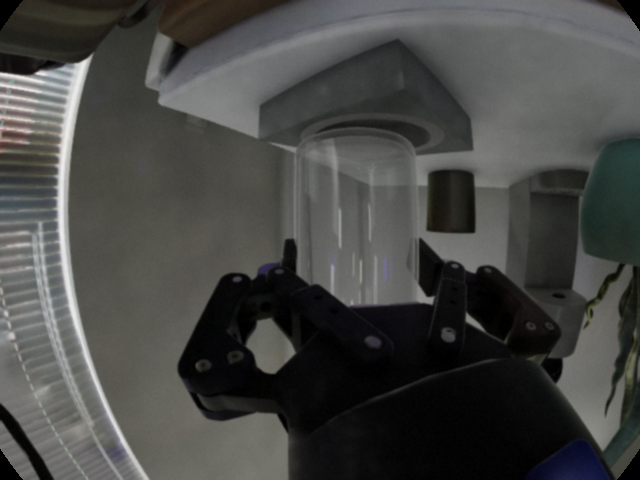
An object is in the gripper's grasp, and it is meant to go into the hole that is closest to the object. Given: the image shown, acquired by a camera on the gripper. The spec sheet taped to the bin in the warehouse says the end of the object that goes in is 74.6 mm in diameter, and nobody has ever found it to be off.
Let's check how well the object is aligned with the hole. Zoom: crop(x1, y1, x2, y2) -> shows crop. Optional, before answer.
crop(200, 30, 540, 370)
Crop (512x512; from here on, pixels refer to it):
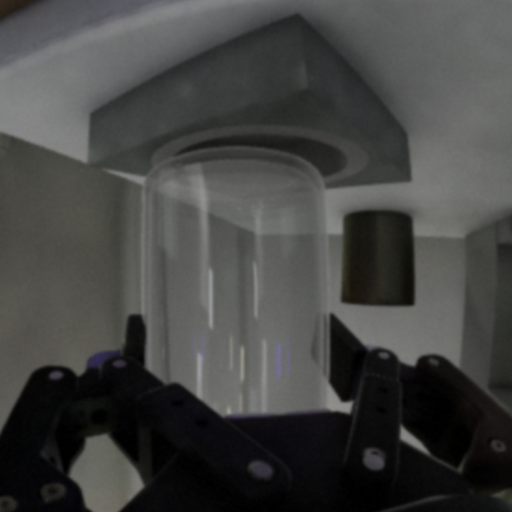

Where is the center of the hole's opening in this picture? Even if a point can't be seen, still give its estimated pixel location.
[259, 164]

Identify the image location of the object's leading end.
[233, 175]

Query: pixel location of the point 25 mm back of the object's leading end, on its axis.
[234, 234]

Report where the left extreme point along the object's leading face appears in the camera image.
[151, 180]

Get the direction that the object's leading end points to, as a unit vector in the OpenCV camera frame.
[-0.01, -1.00, -0.03]

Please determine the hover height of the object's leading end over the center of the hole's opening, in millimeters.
7

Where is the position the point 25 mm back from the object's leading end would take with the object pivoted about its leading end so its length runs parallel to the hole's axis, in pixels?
[233, 234]

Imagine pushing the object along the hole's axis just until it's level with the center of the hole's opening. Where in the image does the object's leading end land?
[232, 160]

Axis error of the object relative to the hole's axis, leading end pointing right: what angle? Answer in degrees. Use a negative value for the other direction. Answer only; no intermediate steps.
-1

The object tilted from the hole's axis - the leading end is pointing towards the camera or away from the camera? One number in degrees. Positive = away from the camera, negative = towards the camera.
4

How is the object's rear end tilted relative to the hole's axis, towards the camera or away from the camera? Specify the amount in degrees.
4 degrees towards

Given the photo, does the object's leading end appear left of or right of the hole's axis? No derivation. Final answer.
left

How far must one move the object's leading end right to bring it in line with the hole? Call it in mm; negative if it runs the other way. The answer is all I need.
12

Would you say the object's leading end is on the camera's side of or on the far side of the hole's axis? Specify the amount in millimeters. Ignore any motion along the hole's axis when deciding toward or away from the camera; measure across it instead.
Hard to tell from this view: probably between 15 mm to the camera's side and 4 mm to the camera's side. A closer look or another angle would help.
